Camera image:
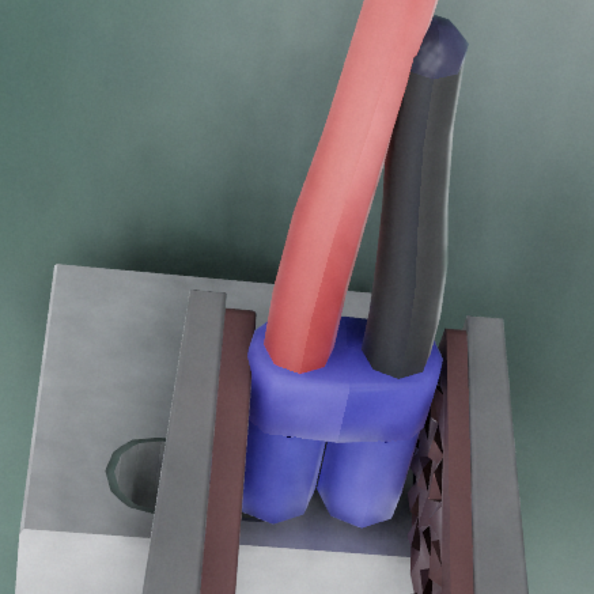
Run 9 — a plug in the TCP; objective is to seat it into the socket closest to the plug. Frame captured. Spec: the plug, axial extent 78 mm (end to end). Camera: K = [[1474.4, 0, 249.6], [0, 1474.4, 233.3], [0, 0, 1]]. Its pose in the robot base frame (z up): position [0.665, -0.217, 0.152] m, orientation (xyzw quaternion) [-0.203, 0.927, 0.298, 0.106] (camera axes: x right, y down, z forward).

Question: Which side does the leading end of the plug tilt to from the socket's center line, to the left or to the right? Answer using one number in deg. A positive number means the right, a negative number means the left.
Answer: 1
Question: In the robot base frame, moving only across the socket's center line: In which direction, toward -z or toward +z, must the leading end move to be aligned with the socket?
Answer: +z
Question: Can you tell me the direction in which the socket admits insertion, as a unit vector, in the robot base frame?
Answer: [-0.19, 0.98, 0.00]
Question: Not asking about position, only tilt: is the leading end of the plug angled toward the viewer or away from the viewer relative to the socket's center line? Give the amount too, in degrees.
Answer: Away, 12°
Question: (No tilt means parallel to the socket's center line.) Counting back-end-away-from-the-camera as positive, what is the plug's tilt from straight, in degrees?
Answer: -12 degrees
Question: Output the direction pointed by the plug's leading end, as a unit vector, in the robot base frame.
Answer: [-0.16, 0.96, -0.21]
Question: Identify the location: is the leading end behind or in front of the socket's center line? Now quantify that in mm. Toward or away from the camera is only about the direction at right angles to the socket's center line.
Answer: In front, 0.5 mm
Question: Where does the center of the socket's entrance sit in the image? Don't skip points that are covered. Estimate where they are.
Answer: [206, 478]
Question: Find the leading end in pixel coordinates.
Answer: [315, 493]
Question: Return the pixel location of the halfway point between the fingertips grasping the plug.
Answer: [334, 365]
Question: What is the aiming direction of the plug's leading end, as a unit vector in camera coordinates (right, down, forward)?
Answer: [-0.09, 0.68, 0.73]
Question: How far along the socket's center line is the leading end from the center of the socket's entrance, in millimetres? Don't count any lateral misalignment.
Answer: 1.6 mm
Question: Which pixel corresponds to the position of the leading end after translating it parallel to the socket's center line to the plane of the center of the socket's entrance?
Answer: [312, 503]
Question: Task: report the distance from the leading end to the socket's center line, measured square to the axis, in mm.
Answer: 11.5 mm
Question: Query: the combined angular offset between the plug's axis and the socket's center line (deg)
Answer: 12°
